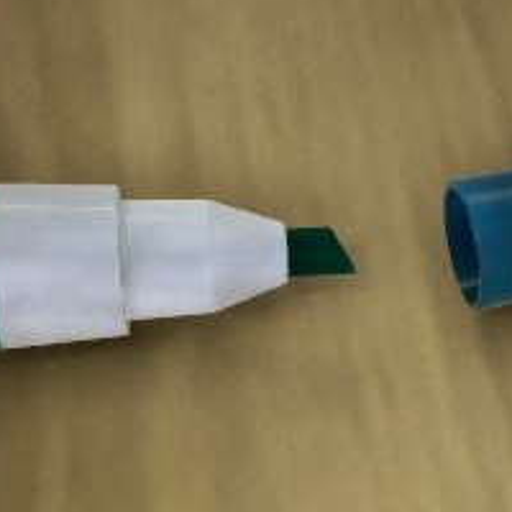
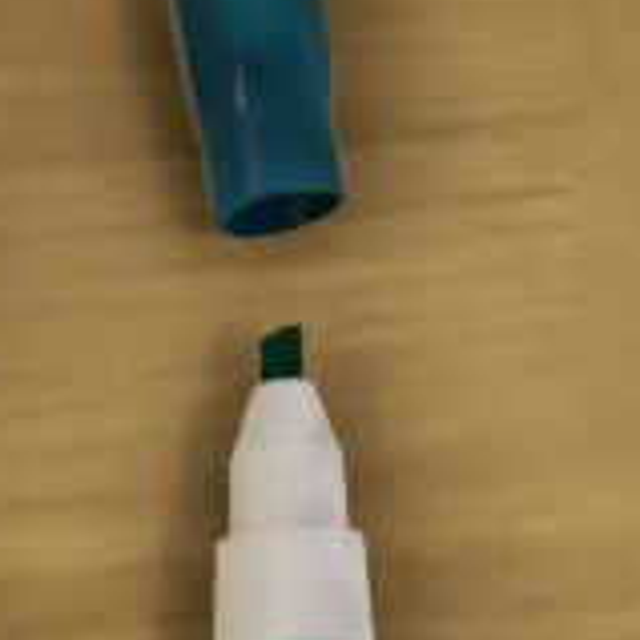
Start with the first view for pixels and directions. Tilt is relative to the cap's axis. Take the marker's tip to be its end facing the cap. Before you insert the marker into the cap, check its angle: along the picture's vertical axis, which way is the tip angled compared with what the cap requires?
Down
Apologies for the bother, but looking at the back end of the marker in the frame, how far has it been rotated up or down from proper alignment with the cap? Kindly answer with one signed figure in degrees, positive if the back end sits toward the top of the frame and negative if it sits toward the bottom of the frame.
+8.5°
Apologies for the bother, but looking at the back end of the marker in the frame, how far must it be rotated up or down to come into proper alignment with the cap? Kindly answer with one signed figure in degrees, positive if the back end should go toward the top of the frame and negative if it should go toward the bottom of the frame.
-8.5°
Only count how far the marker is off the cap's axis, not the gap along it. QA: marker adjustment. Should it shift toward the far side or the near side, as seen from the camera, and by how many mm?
Near side, 1.1 mm
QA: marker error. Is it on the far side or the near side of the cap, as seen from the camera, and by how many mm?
Far side, 1.1 mm
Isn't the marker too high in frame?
Yes
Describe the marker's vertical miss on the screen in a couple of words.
Too far up
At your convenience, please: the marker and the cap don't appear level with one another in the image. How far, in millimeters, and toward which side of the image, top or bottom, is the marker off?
Toward the top, 1.2 mm
